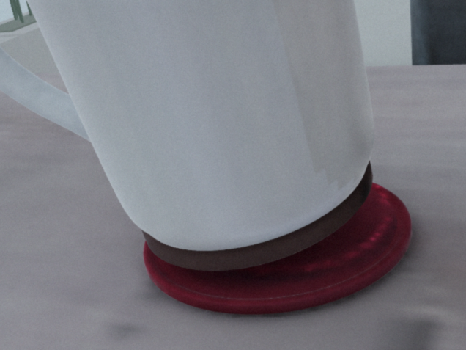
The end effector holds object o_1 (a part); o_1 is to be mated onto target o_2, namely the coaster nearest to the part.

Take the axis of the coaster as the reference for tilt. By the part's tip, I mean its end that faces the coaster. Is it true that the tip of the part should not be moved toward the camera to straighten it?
No
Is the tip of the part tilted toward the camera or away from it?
away
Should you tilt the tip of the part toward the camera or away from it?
toward
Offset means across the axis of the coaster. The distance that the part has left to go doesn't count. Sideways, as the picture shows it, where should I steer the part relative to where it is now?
Further right
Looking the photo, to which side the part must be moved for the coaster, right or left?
Right
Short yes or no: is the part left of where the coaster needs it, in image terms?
Yes
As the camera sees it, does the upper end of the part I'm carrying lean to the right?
No
